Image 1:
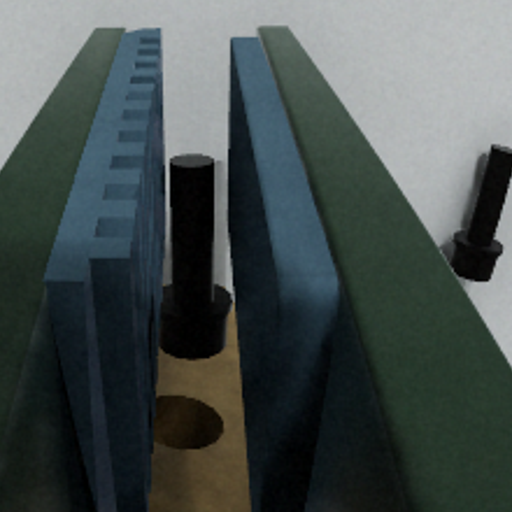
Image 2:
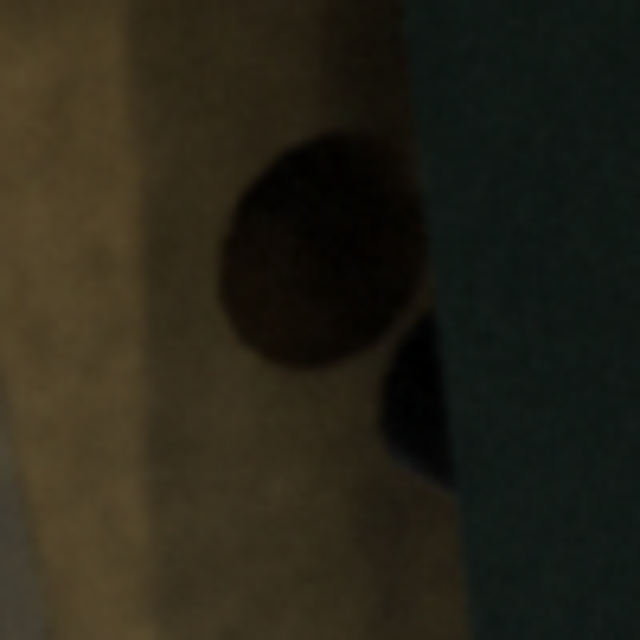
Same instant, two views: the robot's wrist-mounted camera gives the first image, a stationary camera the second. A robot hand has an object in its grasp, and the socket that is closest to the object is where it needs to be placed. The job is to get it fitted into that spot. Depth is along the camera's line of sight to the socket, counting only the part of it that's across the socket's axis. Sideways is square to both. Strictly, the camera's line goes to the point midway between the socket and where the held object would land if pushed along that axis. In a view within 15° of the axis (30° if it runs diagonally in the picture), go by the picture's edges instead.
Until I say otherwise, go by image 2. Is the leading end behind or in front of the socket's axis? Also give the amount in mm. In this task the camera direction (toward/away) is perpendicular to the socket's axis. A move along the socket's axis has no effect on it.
1.6 mm behind
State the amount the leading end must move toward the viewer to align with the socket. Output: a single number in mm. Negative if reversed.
1.6
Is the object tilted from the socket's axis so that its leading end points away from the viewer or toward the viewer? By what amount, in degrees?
7 degrees toward
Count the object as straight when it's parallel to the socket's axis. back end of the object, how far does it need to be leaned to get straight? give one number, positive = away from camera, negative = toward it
-7°
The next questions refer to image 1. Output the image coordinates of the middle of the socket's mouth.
x=180, y=421
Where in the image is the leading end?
x=192, y=341
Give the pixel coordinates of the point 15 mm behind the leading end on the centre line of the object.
x=192, y=228
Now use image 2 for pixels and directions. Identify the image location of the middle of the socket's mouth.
x=327, y=251
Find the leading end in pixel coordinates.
x=452, y=386
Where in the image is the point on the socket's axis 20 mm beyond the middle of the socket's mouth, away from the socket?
x=576, y=410
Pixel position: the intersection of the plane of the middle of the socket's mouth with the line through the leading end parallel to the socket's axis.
x=326, y=304
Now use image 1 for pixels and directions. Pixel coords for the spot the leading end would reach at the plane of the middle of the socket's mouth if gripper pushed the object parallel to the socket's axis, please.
x=179, y=409
